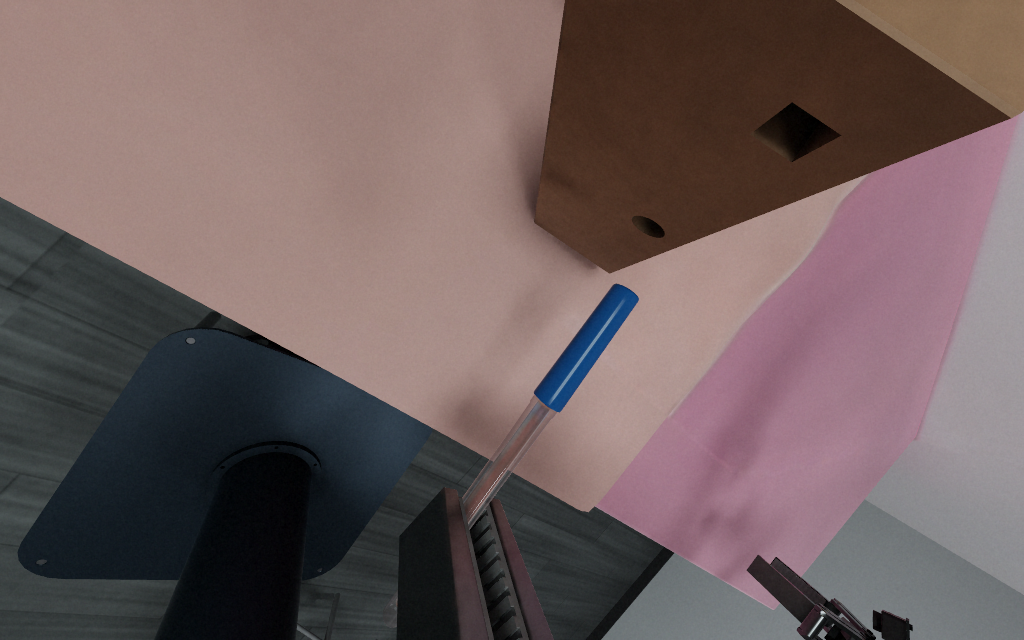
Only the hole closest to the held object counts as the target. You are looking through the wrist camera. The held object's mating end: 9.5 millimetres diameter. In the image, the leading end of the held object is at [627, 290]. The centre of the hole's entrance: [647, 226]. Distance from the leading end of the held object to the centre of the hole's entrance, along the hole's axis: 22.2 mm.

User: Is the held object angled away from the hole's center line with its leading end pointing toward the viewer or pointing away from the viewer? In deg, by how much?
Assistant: 1 degree away
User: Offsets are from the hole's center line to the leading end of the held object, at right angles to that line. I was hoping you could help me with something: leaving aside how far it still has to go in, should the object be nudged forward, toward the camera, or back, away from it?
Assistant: back
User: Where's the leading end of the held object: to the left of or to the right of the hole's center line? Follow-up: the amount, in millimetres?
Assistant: 5.8 mm right
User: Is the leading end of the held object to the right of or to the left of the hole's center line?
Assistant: Right
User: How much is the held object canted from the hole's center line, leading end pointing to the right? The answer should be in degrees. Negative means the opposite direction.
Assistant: 1
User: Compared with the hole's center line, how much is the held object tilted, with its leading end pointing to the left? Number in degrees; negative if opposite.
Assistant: -1
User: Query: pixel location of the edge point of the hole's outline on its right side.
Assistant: [664, 236]
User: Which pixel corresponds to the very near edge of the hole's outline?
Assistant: [652, 220]
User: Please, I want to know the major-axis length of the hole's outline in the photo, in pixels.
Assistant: 37
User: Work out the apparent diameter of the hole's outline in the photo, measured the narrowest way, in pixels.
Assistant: 15
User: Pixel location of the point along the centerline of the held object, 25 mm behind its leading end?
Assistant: [577, 359]
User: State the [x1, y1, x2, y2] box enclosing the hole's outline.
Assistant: [631, 215, 664, 237]
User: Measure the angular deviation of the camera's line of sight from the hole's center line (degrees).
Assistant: 68
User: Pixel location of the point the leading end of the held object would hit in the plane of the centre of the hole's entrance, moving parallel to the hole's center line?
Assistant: [671, 227]
